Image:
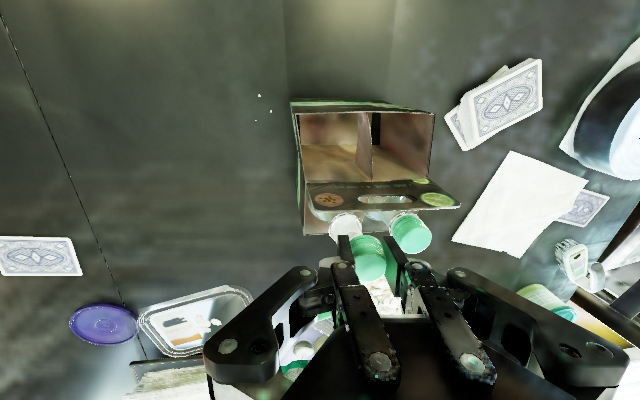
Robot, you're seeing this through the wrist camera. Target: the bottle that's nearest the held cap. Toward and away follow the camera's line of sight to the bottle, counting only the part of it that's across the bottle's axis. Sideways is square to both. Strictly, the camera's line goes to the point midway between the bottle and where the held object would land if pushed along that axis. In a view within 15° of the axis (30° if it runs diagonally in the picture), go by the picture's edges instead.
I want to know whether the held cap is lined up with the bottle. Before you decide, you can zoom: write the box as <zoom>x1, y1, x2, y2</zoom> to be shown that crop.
<zoom>310, 200, 410, 300</zoom>
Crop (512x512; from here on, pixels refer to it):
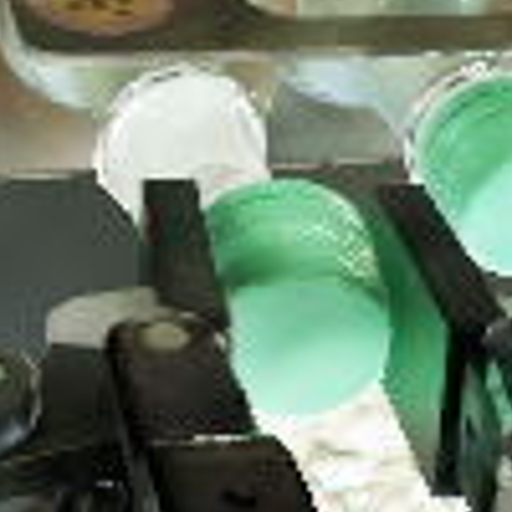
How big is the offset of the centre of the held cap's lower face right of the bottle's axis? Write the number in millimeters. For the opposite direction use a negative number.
5.8
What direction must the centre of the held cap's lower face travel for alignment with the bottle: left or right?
left
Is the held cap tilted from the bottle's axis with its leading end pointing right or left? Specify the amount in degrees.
right, 9°
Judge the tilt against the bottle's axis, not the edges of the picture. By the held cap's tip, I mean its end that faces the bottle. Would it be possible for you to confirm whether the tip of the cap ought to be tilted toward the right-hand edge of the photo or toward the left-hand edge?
It ought to be tilted toward the left-hand edge.
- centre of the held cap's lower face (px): (274, 252)
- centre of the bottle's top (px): (210, 213)
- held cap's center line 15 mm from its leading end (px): (291, 332)
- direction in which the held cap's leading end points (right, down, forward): [0.01, -0.49, 0.87]
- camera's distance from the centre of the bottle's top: 18.9 cm
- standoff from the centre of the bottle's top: 12.0 mm
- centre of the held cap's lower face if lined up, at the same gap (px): (234, 267)
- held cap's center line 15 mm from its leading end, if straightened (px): (311, 329)
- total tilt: 10°
